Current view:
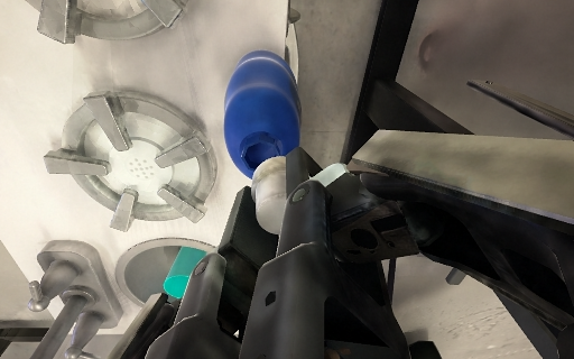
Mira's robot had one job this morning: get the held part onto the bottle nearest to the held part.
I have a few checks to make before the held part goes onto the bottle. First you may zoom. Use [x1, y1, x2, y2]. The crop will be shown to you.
[190, 80, 350, 240]
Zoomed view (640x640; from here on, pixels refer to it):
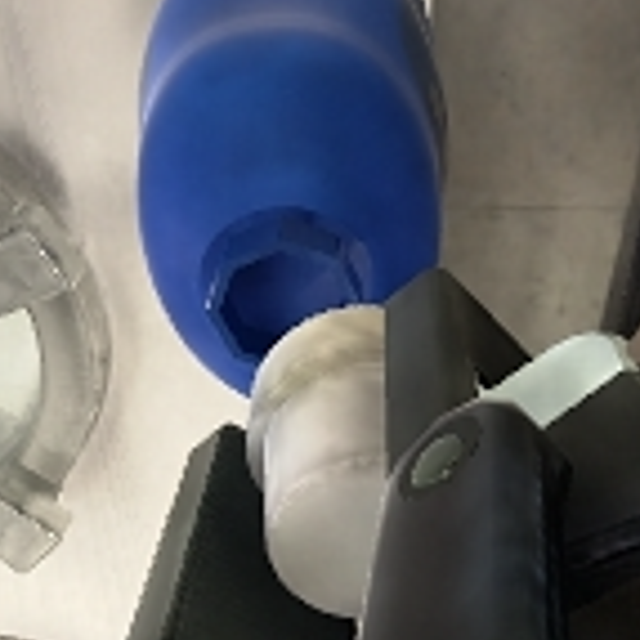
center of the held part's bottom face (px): [366, 405]
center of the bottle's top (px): [284, 310]
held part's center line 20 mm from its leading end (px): [371, 523]
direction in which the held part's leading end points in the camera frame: [-0.04, -0.54, 0.84]
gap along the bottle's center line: 24.8 mm
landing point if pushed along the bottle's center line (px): [361, 295]
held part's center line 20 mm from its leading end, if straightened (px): [372, 526]
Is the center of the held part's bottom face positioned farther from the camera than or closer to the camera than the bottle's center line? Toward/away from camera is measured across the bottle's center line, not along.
closer
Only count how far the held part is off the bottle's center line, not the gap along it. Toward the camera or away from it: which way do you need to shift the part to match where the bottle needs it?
Away
